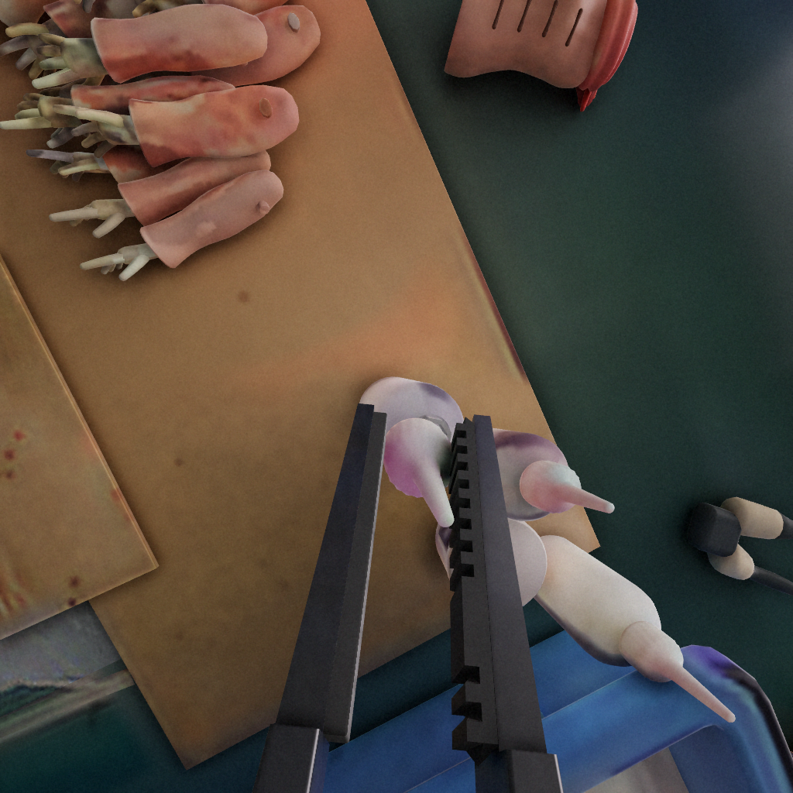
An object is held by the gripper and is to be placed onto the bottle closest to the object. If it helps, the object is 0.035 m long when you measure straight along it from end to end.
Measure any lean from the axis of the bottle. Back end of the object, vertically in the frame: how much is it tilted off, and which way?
8.9°, down
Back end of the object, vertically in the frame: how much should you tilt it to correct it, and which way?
8.9°, up
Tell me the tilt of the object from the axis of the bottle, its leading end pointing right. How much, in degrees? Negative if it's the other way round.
0.1
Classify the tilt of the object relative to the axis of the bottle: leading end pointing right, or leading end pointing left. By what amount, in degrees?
right, 0.1°
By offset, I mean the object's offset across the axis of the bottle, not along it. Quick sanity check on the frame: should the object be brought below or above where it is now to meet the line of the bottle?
Below
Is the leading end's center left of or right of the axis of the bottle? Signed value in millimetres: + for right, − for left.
-10.0
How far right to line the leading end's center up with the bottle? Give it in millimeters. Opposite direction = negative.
10.0
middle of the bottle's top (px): (432, 437)
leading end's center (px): (414, 449)
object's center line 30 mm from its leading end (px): (437, 506)
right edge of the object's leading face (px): (447, 448)
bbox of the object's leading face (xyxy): [381, 416, 446, 480]
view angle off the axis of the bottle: 14.1°
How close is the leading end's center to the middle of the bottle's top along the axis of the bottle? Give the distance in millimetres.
Hard to tell when looking along the axis: probably 19 to 33 mm. A look from the side would settle it.
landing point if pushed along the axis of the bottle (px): (401, 432)
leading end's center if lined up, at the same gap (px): (453, 455)
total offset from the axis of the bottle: 10.2 mm
